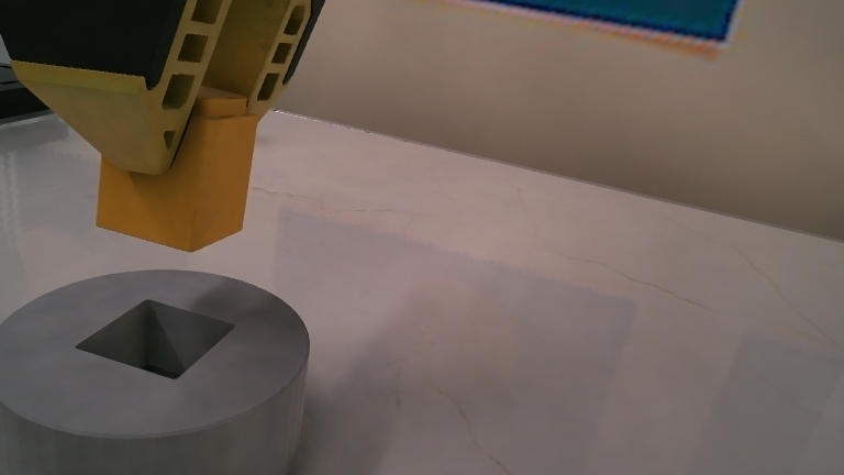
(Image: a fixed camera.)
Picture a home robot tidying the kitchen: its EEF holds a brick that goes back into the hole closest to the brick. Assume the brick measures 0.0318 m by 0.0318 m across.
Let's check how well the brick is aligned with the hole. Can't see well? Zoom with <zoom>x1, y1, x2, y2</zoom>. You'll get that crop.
<zoom>0, 55, 420, 475</zoom>
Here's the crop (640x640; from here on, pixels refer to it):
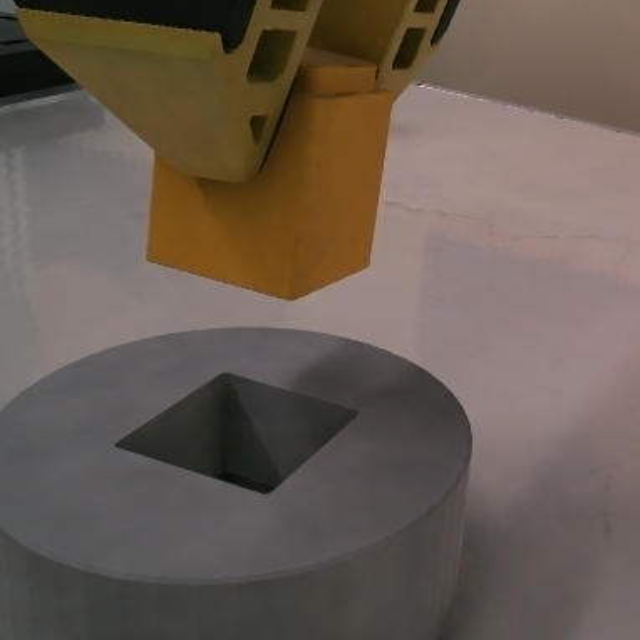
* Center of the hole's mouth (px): (244, 427)
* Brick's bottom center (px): (264, 263)
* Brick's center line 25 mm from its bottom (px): (277, 143)
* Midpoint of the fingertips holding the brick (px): (270, 187)
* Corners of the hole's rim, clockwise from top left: (111, 445), (224, 371), (361, 412), (267, 495)
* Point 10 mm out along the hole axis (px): (244, 384)
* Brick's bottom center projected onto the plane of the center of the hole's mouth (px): (262, 387)
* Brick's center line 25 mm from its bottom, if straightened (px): (265, 145)
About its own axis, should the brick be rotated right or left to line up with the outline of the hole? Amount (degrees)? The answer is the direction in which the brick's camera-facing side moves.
Left, 2°
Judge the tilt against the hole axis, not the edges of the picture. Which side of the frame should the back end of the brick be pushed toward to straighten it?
Left
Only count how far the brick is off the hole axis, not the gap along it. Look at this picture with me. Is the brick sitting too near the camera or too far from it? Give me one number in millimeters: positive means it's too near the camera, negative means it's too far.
-16.0 mm
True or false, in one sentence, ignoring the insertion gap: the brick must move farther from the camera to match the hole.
False, it must not move farther from the camera.
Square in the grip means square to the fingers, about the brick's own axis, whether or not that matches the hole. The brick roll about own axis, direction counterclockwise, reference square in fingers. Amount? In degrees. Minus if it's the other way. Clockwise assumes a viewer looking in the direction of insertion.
1
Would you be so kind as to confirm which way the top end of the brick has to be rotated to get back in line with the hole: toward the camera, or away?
Toward
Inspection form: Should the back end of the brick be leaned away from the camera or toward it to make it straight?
The back end should be leaned 6° toward the camera.
